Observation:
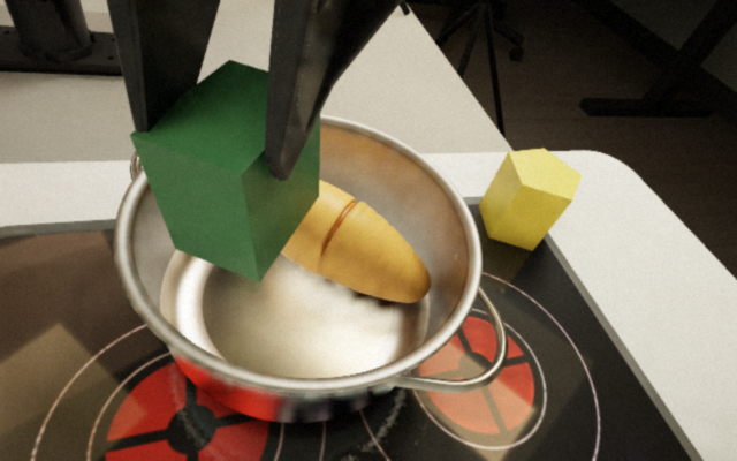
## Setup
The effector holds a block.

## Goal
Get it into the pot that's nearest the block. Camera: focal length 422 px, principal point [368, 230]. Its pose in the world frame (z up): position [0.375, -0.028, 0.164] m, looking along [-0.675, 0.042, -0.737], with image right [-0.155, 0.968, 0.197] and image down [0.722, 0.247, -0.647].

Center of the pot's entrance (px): [314, 214]
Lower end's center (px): [252, 220]
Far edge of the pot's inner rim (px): [315, 116]
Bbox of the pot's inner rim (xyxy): [124, 114, 474, 380]
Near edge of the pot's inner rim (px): [310, 380]
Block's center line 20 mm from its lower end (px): [244, 170]
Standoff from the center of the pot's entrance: 9.3 mm
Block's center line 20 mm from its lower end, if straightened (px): [252, 170]
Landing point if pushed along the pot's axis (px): [252, 239]
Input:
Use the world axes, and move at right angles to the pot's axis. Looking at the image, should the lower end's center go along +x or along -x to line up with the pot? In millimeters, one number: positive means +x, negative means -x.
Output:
-17.2
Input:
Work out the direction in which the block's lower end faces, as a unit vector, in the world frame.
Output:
[-0.03, 0.10, -1.00]
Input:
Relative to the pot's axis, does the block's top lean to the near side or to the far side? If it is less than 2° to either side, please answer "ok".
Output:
ok
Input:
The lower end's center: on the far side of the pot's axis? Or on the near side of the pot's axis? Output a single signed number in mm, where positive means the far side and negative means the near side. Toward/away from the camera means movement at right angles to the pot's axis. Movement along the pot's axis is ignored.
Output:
-13.1
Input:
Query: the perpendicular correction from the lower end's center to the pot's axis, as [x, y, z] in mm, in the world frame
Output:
[-17.2, 15.8, 0.0]
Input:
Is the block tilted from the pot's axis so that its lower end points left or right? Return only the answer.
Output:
Right
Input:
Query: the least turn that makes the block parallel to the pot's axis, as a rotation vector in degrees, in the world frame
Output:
[-6, -2, 0]
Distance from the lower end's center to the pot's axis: 23.3 mm
